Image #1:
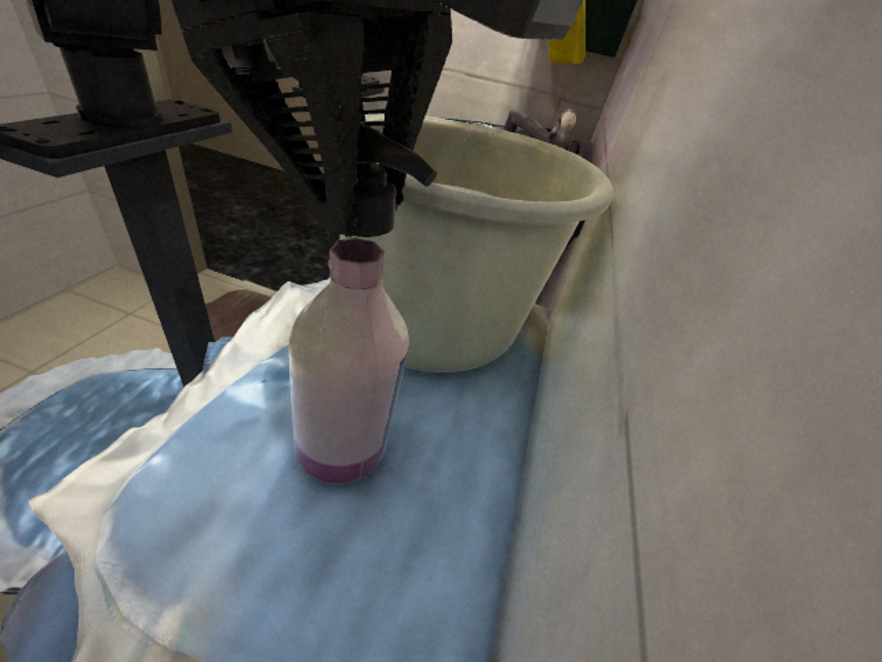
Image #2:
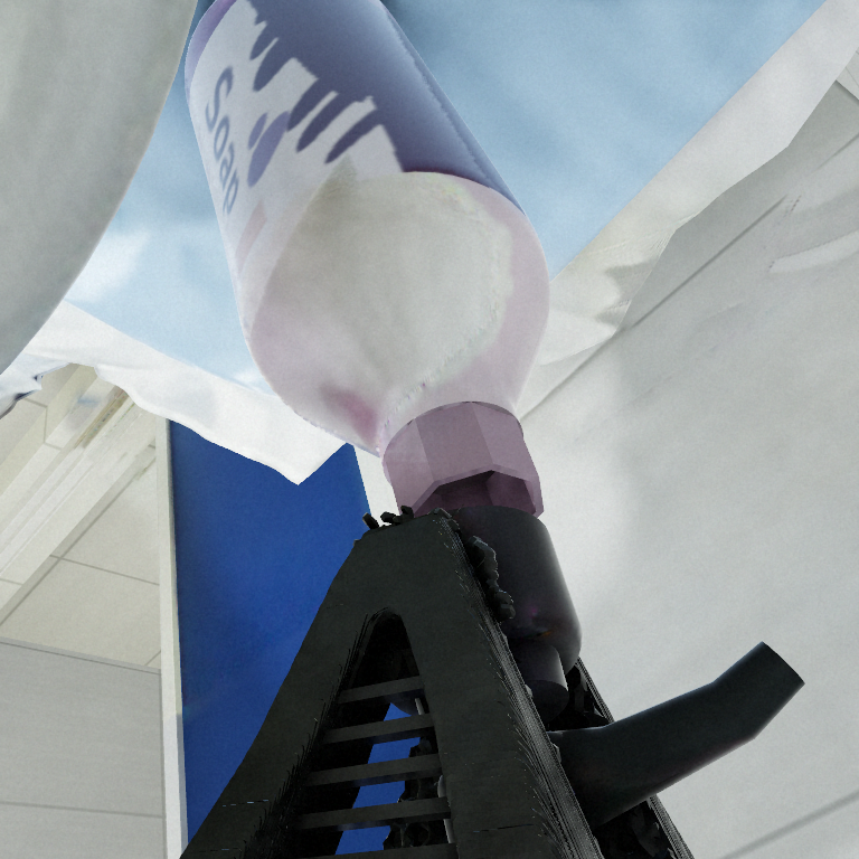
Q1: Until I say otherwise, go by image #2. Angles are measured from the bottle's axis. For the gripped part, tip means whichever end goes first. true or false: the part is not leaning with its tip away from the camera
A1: true
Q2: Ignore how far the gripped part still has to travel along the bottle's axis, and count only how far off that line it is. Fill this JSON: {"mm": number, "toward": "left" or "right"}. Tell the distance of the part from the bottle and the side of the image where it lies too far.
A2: {"mm": 5, "toward": "left"}
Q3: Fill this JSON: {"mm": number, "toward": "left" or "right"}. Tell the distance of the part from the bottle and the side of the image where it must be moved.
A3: {"mm": 5, "toward": "right"}
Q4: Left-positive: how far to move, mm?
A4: -5 mm
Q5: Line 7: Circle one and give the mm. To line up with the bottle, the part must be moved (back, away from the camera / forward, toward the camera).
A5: Back, away from the camera, 5 mm
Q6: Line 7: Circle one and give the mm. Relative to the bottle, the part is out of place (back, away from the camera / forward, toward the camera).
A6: Forward, toward the camera, 5 mm
